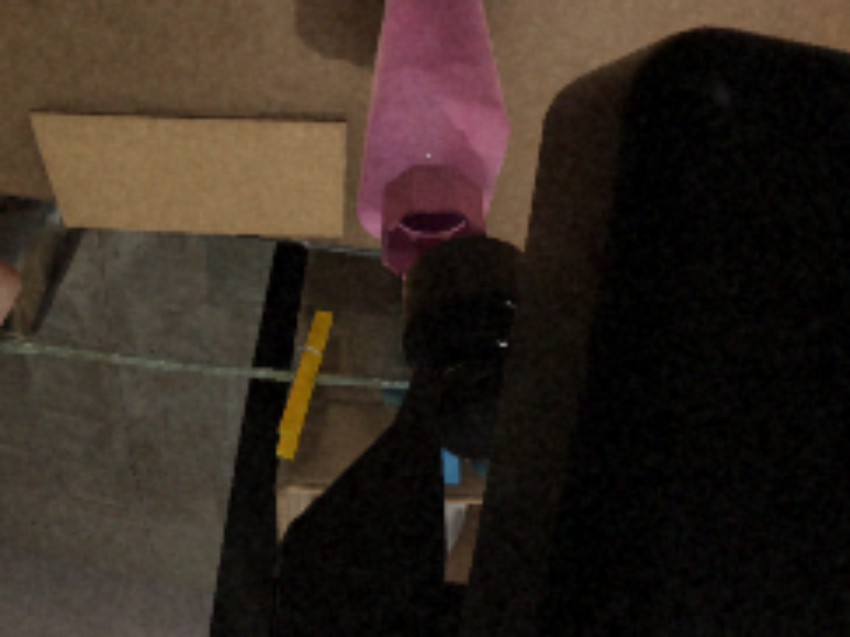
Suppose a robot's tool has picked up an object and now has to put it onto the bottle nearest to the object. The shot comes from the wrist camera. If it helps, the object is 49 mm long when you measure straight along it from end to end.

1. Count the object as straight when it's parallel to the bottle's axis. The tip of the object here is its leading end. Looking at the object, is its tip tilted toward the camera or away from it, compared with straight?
away

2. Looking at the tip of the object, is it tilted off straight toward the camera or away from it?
Away
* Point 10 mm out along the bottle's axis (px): [433, 274]

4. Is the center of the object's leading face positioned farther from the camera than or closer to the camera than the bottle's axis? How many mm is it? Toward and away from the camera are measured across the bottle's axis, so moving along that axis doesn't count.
3.2 mm farther
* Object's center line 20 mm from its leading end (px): [476, 342]
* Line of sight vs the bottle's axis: 42°
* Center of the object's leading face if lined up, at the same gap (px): [434, 285]
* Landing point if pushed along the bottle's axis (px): [468, 255]
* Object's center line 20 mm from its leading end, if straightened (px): [476, 350]
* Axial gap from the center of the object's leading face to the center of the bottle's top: 13.8 mm
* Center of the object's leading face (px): [471, 291]
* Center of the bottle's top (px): [432, 248]
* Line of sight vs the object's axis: 38°
